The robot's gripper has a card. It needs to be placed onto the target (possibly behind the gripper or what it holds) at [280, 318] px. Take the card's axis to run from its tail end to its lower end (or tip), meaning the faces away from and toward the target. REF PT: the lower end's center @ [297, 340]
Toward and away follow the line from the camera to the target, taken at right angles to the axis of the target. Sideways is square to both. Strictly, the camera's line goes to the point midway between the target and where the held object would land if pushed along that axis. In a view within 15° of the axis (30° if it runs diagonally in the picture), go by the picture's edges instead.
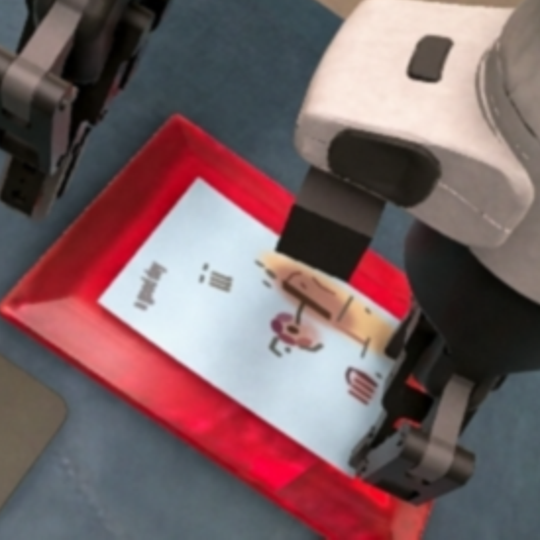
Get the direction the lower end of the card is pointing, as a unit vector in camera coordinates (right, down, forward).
[-0.35, 0.50, 0.79]
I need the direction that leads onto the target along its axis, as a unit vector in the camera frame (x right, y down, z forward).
[-0.37, 0.51, 0.78]
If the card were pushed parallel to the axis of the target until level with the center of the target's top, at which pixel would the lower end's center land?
[290, 346]
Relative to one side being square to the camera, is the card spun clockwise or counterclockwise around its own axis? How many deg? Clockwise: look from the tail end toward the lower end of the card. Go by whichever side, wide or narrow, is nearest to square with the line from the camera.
counterclockwise, 13°
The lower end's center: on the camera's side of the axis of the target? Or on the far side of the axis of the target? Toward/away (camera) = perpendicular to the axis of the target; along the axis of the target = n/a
camera's side
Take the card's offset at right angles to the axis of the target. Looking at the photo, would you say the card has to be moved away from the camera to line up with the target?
Yes
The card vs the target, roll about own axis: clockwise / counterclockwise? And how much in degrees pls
0°
